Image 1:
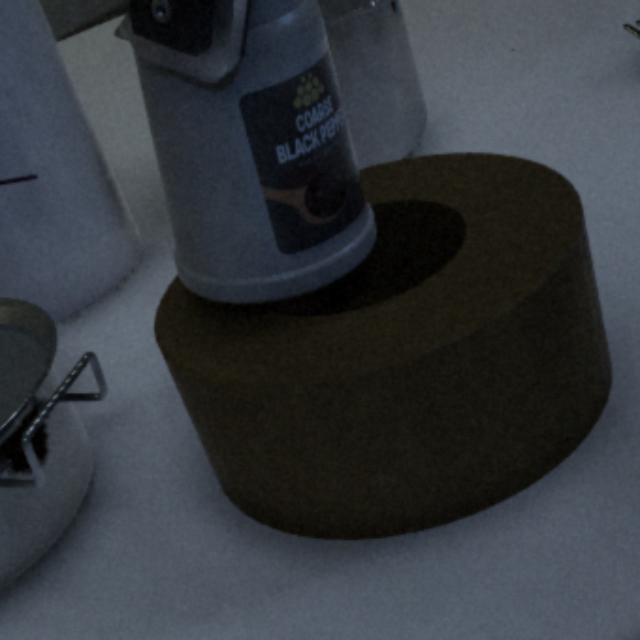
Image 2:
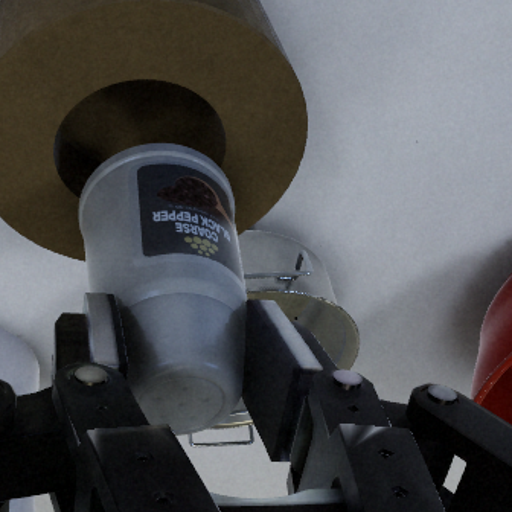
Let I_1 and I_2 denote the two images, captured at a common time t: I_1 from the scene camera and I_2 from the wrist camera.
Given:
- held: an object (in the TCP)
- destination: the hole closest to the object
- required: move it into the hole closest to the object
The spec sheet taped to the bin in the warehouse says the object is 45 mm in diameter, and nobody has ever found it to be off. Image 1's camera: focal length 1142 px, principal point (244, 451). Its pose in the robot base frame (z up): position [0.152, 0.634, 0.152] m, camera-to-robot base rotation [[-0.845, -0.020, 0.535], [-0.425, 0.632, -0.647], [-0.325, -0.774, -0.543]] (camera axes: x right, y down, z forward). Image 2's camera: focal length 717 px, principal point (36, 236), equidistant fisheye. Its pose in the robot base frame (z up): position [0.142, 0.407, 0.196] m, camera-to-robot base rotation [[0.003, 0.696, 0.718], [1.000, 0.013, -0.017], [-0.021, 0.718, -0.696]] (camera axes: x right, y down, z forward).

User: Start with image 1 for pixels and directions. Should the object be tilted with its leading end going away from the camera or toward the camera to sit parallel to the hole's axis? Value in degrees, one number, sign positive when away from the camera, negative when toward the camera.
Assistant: -2

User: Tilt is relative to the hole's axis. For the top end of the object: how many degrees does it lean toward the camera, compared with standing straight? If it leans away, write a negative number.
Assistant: +2°

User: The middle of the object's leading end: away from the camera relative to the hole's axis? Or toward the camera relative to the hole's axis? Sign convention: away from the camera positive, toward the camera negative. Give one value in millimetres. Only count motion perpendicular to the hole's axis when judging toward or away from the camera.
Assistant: 4

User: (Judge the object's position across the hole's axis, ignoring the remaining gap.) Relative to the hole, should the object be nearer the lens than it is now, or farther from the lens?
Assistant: Nearer

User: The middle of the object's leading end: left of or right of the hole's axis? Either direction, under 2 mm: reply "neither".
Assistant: Left

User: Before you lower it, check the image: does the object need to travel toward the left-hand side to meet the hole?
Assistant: No

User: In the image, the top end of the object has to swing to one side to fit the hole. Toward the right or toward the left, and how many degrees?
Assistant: Toward the left, 7°

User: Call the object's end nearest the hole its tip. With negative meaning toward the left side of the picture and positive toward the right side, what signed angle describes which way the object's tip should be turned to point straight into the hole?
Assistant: +7°
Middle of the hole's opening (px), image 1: (357, 255)
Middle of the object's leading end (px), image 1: (277, 253)
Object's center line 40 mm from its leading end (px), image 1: (239, 78)
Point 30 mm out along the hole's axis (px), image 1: (317, 129)
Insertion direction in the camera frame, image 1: [0.33, 0.77, 0.54]
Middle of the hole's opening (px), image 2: (140, 152)
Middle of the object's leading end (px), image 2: (155, 206)
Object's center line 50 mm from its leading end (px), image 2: (172, 332)
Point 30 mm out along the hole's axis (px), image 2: (150, 228)
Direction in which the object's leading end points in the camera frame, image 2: [0.05, -0.63, 0.78]
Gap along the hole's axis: 5 mm
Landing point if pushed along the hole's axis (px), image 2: (154, 194)
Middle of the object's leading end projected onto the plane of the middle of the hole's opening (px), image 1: (284, 273)

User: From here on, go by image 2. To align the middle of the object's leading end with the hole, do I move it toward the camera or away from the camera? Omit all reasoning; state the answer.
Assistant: Toward
